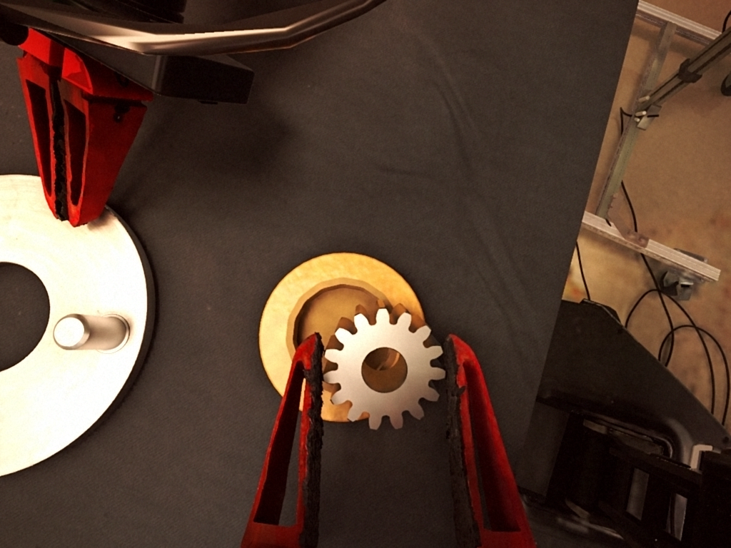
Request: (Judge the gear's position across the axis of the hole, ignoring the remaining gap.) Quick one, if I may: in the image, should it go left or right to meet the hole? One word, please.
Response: left

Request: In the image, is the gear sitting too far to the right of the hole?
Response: Yes

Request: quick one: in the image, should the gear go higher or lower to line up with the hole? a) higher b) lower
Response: a

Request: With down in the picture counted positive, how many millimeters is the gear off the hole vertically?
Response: 7.5 mm

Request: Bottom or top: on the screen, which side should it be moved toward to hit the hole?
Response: top

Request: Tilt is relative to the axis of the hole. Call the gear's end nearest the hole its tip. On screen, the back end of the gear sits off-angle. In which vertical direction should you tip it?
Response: Up
